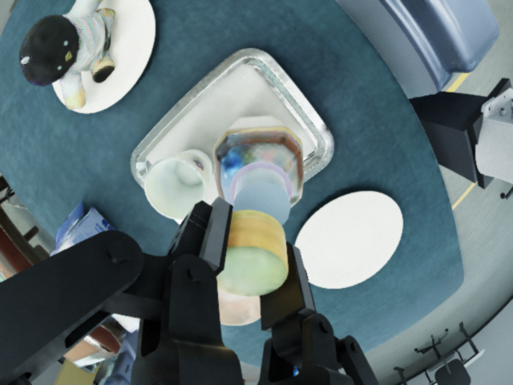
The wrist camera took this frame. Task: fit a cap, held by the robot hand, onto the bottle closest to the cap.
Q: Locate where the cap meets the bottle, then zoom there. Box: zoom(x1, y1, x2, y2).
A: zoom(160, 180, 300, 320)
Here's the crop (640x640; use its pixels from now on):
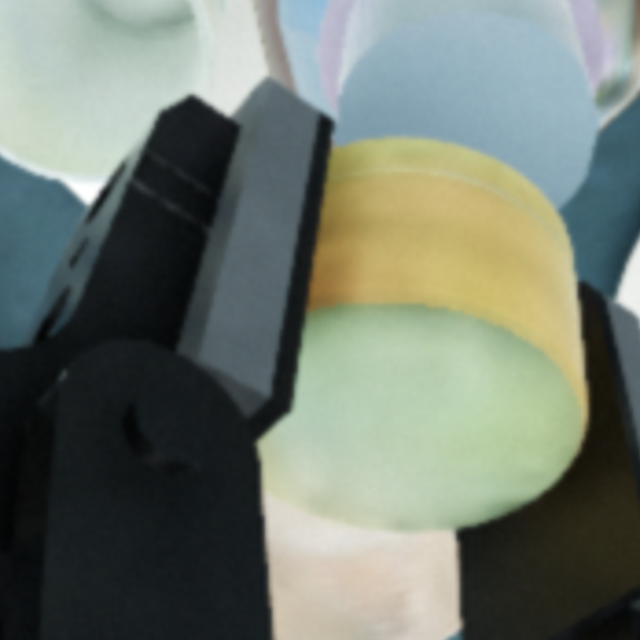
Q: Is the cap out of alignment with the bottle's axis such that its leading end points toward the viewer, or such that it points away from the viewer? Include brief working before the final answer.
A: If it were straight, the cap would be seen about 36° from end-on
It's seen about 42° from end-on
Its back end leans 42 - 36 = 6° away from the viewer, so its leading end points toward the viewer
So: Toward
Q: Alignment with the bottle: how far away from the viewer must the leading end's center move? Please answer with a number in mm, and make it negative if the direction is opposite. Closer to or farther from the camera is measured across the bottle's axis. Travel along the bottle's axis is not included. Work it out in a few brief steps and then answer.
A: Leading end at (406, 270), bottle at (467, 133)
Gap along the axis ≈ 10.3 mm
Pushed straight on, it lands at (408, 213)
Its miss has a component of 79.0 px away from the viewer
Scale that way ≈ 8.33 px/mm
Offset = 79.0 / 8.33 = 9.5 mm
So: -9.5
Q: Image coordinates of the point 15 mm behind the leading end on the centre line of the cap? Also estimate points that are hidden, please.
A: (398, 386)
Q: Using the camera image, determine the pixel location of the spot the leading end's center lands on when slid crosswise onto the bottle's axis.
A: (470, 186)
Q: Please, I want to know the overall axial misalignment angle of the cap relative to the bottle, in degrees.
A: 6 degrees
